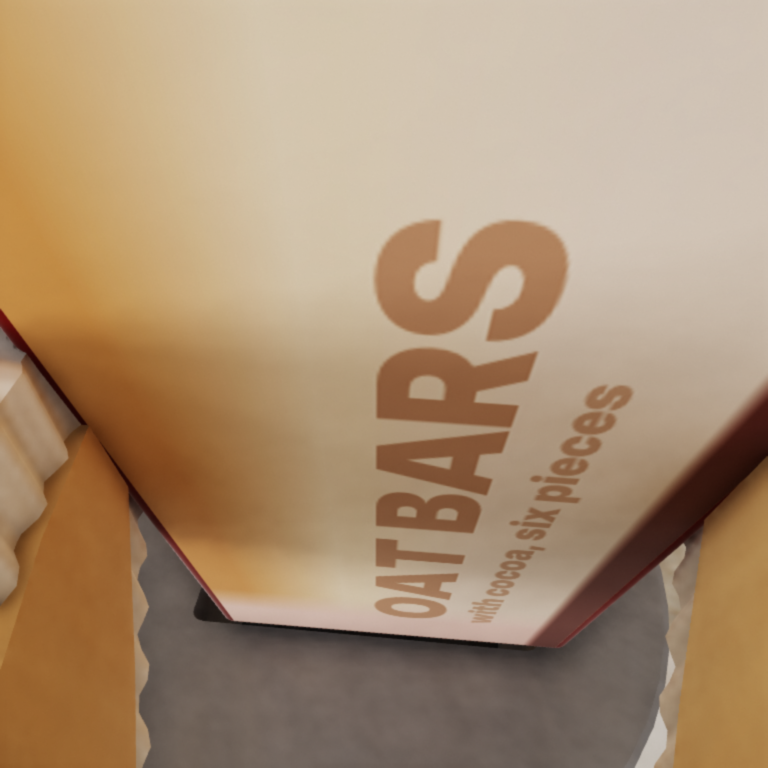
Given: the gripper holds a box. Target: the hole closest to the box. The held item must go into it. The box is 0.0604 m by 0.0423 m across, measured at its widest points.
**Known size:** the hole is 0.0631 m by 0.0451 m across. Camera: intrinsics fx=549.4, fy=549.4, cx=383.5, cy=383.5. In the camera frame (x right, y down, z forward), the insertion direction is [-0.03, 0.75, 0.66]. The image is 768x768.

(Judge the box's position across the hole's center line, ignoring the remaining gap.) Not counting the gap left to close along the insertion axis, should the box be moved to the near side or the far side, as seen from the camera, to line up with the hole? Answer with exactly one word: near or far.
far
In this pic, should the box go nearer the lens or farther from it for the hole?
Farther
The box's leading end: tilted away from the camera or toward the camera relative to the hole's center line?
away
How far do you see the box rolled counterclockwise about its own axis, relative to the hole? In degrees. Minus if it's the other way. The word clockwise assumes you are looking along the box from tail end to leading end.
0.5
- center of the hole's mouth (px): (374, 528)
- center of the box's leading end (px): (399, 523)
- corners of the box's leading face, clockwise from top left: (271, 425), (540, 444), (565, 650), (224, 622)
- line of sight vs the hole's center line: 34.0 degrees
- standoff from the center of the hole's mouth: 6.1 mm
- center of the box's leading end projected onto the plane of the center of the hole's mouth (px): (398, 540)
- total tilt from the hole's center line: 11.1 degrees
